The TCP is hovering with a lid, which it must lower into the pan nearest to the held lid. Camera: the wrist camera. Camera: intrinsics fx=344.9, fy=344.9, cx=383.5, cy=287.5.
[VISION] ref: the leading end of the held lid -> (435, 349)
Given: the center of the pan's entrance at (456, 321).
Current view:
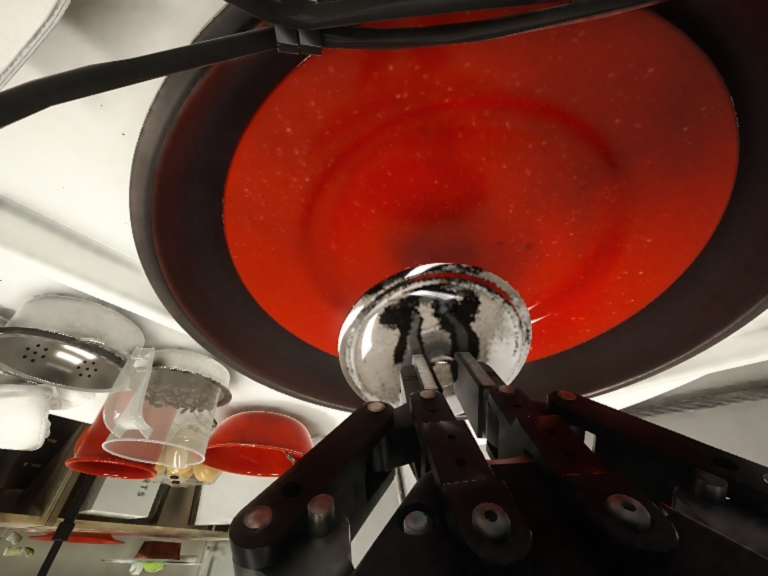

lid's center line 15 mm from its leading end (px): (441, 369)
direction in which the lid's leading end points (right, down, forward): [-0.06, -0.47, 0.88]
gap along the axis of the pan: 19 mm
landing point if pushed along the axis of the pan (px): (432, 319)
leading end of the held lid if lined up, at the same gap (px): (460, 351)
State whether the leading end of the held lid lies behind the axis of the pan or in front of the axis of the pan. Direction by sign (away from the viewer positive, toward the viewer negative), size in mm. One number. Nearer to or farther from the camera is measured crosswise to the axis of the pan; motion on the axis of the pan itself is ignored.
-4
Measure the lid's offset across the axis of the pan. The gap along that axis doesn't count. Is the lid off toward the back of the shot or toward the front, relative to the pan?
Toward the front
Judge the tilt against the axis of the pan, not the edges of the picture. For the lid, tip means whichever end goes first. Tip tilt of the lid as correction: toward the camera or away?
As correction, the tip should be tilted 21.0° toward the camera.
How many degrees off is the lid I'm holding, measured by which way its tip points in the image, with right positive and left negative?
-8.5°
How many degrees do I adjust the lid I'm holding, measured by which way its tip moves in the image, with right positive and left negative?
8.5°
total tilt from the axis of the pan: 22.6°
